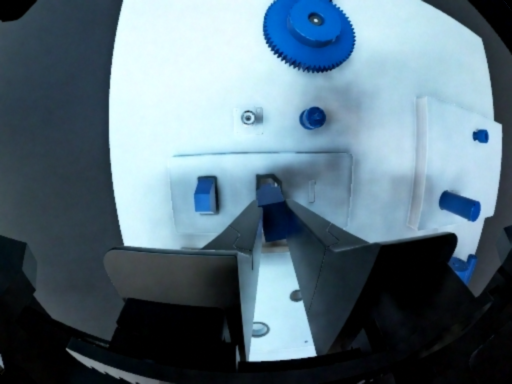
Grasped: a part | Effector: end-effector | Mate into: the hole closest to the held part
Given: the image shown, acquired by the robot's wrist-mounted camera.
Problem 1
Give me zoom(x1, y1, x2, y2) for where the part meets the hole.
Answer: zoom(220, 140, 320, 240)
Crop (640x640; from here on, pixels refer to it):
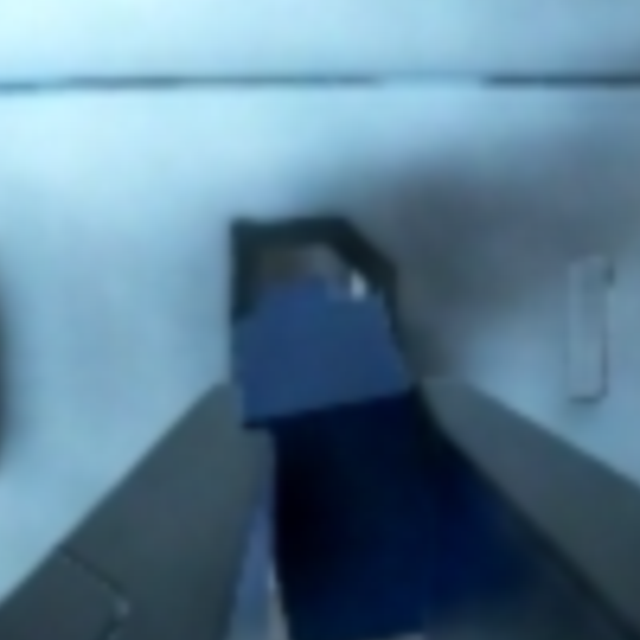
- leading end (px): (318, 362)
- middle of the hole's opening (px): (313, 342)
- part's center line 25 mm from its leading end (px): (345, 519)
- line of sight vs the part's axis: 28°
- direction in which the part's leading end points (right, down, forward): [-0.03, -0.44, 0.90]
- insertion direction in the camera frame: [-0.03, -0.22, 0.98]
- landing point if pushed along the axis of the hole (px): (309, 339)
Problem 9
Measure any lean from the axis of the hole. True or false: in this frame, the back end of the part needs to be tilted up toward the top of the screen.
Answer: True
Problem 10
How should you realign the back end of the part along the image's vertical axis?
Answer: Tilt it up
